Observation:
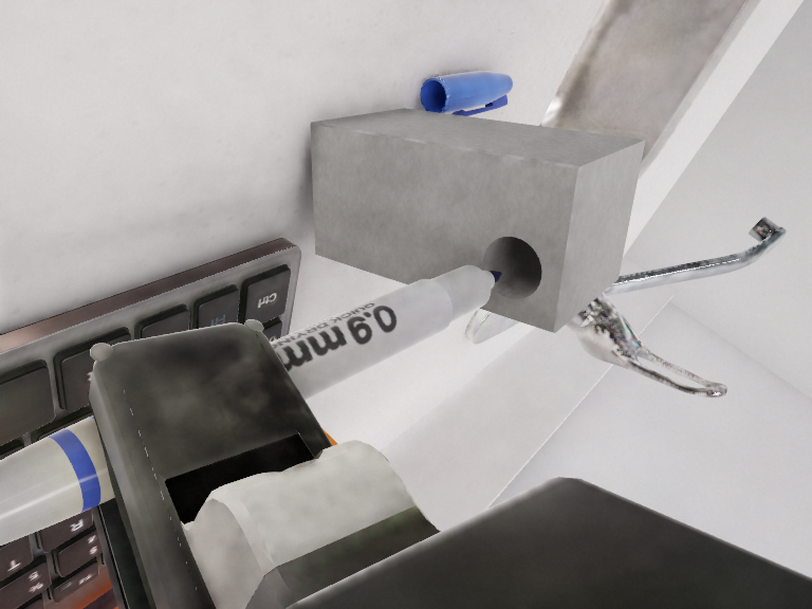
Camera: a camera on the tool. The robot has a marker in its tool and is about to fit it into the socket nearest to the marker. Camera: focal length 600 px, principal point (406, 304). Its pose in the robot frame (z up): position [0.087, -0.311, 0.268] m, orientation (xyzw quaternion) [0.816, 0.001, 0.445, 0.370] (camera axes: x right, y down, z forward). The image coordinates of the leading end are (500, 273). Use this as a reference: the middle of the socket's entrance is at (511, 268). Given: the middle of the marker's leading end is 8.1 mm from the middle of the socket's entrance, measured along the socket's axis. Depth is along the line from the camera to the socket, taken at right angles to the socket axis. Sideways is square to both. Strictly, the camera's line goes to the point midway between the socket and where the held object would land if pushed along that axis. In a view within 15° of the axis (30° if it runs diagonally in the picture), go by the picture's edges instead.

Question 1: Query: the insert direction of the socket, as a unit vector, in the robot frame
[1.00, 0.00, 0.00]
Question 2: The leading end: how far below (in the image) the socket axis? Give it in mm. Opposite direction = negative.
0
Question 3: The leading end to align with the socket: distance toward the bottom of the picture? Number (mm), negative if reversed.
0
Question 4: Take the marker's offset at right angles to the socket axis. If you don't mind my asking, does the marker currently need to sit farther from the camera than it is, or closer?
farther
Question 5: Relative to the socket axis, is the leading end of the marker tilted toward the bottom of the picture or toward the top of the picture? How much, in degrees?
Down, 3.3 degrees
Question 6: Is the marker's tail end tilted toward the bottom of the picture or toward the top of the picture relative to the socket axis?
Up
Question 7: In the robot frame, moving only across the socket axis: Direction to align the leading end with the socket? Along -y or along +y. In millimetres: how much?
-y, 2 mm
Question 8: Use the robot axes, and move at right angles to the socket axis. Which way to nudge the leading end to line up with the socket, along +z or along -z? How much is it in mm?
0 mm
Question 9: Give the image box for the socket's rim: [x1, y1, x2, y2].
[483, 236, 541, 299]
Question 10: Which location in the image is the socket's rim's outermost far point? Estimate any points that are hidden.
(488, 282)
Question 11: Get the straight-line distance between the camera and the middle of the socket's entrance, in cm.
15.9 cm
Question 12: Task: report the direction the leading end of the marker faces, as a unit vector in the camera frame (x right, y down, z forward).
[0.62, -0.27, 0.74]
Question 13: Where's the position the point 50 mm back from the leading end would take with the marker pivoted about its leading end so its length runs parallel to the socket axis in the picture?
(371, 350)
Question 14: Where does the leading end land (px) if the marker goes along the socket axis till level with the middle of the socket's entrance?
(516, 264)
